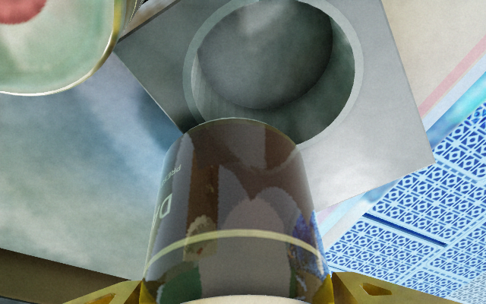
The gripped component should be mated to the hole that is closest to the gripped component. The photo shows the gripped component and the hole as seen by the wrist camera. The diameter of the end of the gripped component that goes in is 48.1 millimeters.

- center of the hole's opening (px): [273, 84]
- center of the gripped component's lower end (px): [233, 166]
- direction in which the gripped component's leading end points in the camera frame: [-0.04, -0.68, 0.73]
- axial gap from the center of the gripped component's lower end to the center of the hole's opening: 4 mm
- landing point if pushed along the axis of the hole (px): [233, 158]
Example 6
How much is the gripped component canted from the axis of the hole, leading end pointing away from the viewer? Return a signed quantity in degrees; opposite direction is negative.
-5.6
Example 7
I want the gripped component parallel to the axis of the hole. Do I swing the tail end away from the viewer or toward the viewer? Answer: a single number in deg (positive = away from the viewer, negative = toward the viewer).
-5.6
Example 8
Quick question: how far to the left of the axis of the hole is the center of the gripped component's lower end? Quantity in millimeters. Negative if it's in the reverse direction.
+16
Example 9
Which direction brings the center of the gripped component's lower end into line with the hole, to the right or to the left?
right
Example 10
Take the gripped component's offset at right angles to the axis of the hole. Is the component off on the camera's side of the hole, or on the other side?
the other side
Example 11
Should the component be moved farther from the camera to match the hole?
No
